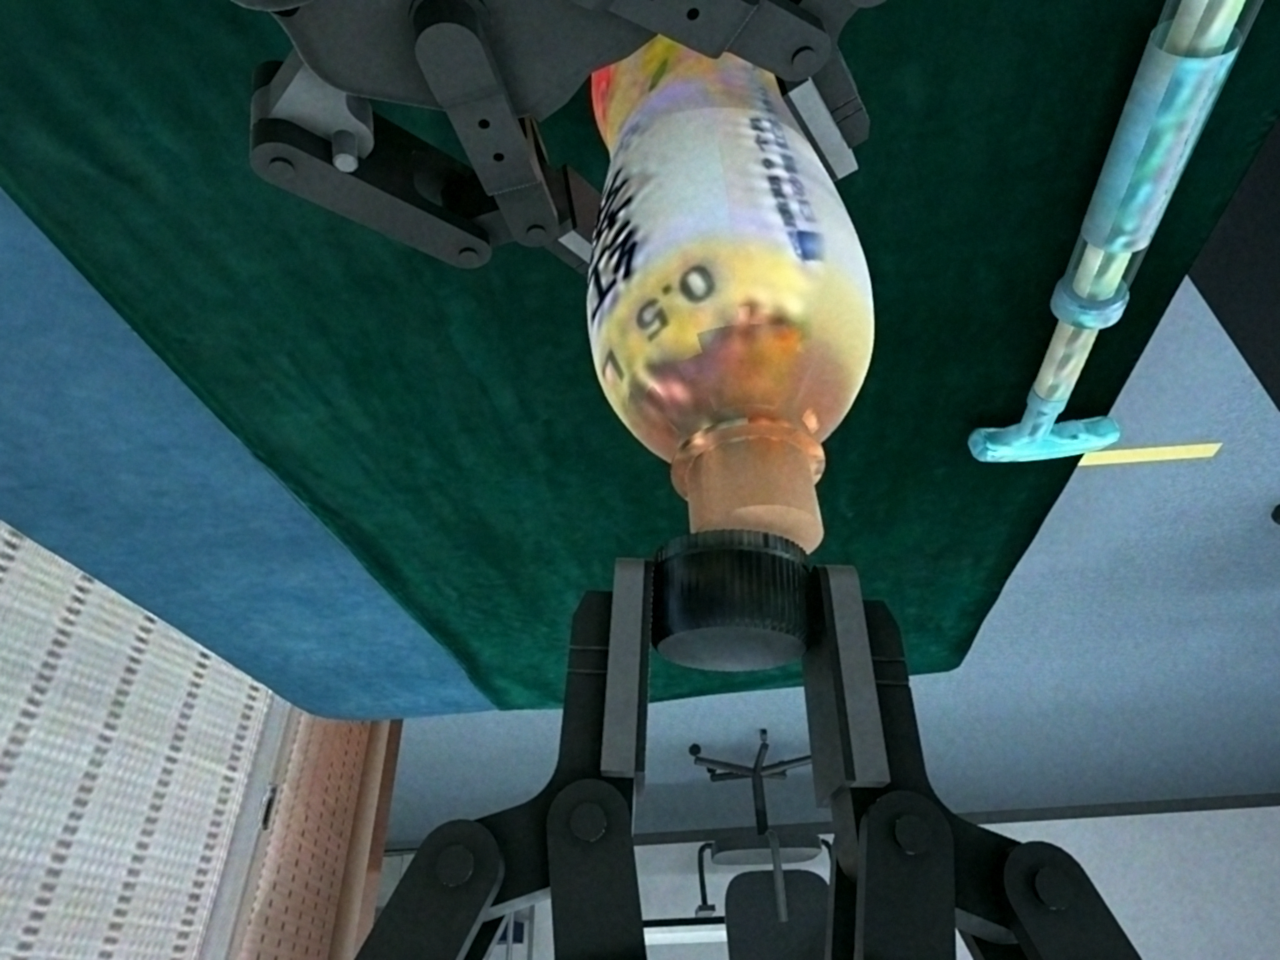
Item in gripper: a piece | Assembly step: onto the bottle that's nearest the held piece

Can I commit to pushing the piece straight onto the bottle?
Not yet. Swing the piece's back end 4° right and 4° closer to the camera, pivoting on its leading end. Move the piece 5.8 mm right and 2.9 mm closer to the camera. Then slide it straight on.

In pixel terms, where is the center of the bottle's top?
(757, 540)

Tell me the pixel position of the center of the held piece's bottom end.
(728, 563)

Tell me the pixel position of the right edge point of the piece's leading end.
(809, 560)

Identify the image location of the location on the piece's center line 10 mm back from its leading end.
(730, 613)

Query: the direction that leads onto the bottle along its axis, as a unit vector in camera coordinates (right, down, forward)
[-0.03, -0.82, 0.57]

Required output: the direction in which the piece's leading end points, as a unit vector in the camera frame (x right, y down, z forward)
[0.04, -0.87, 0.50]

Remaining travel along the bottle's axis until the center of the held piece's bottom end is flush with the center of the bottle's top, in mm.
2.6 mm

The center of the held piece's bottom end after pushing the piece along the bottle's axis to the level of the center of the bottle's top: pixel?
(727, 551)

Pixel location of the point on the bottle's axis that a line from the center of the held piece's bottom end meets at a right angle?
(758, 552)
